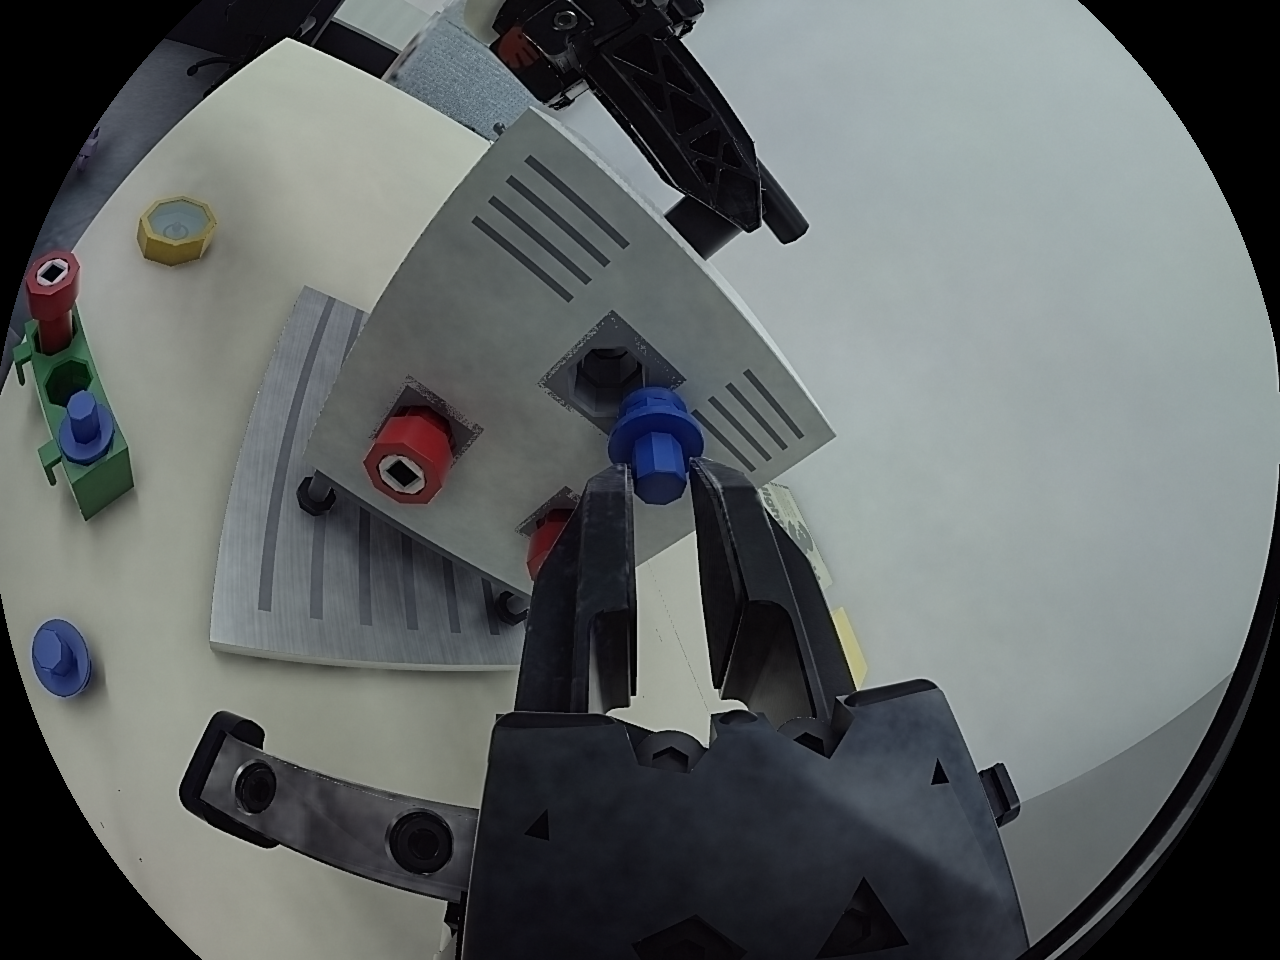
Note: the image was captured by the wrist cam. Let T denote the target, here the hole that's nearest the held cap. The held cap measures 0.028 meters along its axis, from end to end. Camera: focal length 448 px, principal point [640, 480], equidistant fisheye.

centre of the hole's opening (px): [608, 382]
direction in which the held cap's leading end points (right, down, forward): [-0.05, -0.72, 0.69]
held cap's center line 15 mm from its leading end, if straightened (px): [656, 444]
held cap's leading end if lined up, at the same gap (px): [608, 386]
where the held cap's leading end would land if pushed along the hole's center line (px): [651, 406]
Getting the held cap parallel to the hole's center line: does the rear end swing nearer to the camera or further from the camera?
nearer
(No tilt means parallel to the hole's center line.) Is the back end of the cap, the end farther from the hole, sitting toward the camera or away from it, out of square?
Away from it
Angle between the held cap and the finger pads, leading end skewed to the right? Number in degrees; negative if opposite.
-1
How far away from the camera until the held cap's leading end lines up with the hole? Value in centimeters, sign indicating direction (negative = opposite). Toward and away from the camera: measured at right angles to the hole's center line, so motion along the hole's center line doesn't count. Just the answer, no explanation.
-0.81
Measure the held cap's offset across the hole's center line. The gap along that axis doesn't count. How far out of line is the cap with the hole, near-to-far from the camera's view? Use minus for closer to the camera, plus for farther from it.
+8.1 mm
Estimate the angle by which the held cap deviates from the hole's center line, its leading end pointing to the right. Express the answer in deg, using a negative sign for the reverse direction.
0
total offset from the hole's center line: 1.36 cm
